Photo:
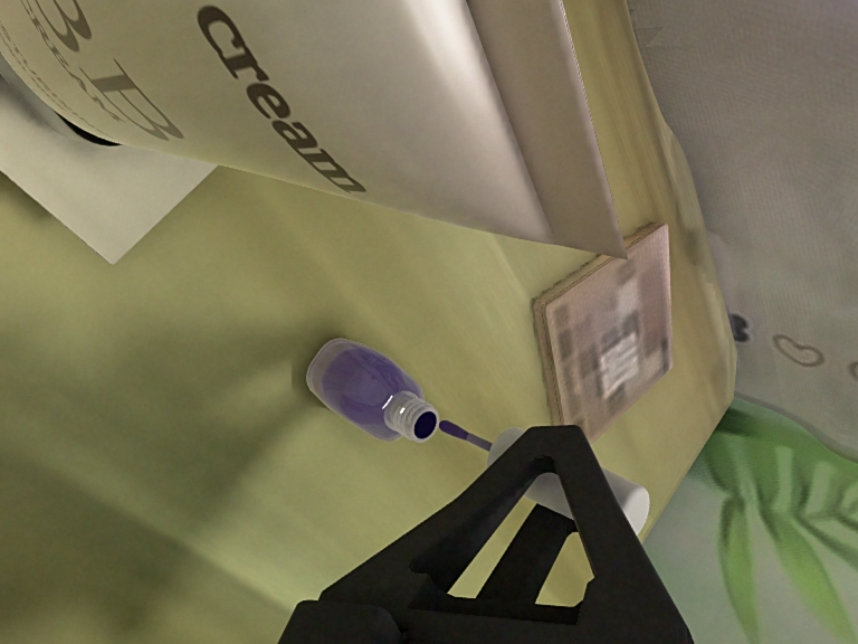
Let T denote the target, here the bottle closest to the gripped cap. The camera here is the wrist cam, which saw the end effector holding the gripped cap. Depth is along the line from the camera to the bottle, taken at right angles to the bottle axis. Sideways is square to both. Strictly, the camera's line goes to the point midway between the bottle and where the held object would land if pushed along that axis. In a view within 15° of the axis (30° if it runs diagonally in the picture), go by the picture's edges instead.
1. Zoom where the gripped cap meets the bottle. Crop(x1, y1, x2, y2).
crop(390, 350, 510, 470)
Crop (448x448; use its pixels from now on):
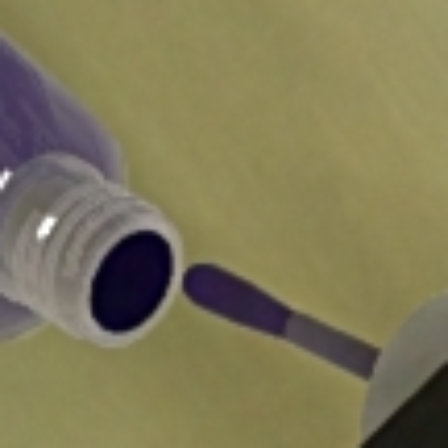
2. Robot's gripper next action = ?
Swing the gripped cap's rear end 4° down in the image, pivoting on its leading end. Shift the gripped cap 3 mm down in the image and 6 mm toward the camera. Then guide it straight in.
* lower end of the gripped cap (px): (193, 279)
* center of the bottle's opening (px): (132, 282)
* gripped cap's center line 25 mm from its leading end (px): (409, 381)
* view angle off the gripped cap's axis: 48°
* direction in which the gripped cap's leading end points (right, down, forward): [-0.66, -0.20, 0.72]
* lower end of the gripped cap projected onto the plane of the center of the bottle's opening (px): (191, 278)
